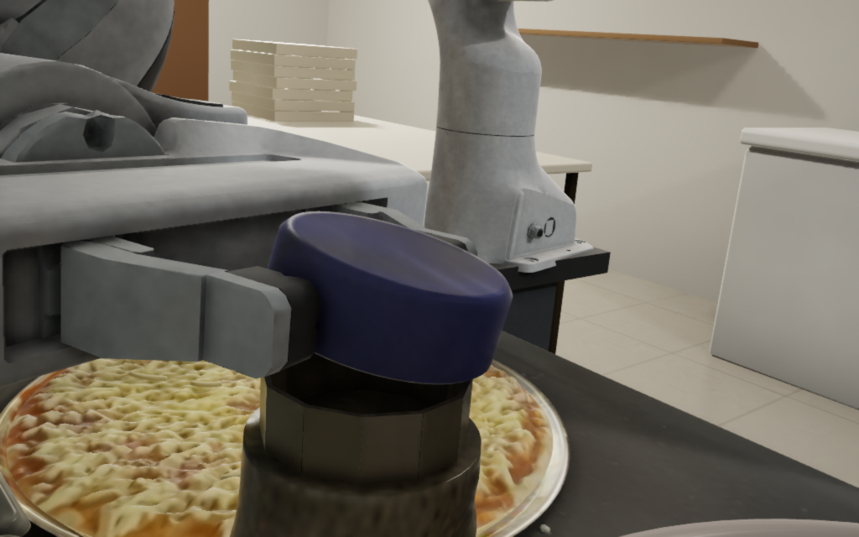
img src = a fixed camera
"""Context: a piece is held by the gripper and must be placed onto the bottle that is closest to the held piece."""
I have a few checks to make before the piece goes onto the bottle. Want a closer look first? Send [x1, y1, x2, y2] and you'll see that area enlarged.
[170, 87, 620, 537]
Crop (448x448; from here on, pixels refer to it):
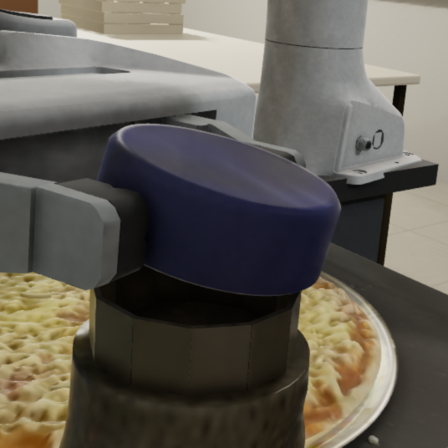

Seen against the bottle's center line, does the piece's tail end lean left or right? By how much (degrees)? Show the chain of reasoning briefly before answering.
Lower end at (205, 240)
20 mm back along its center line: (229, 163)
If it were straight, that would be at (210, 159)
The difference has a component of 18.8 px right
At about 4.28 px/mm, that's 18.8 / 4.28 = 4.4 mm
Its tail end leans asin(4.4 / 20) = 13° that way, so its lower end points left
=> Right, 13 degrees

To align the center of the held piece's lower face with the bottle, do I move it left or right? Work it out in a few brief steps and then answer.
Lower end at (205, 240), bottle at (197, 281)
Gap along the axis ≈ 10.0 mm
Pushed straight on, it lands at (203, 278)
Its miss has a component of 5.7 px right
Scale that way ≈ 4.13 px/mm
Offset = 5.7 / 4.13 = 1.4 mm
=> Left

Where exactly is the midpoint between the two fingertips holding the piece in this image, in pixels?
(226, 212)

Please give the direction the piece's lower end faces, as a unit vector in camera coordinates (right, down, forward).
[-0.29, 0.92, 0.25]
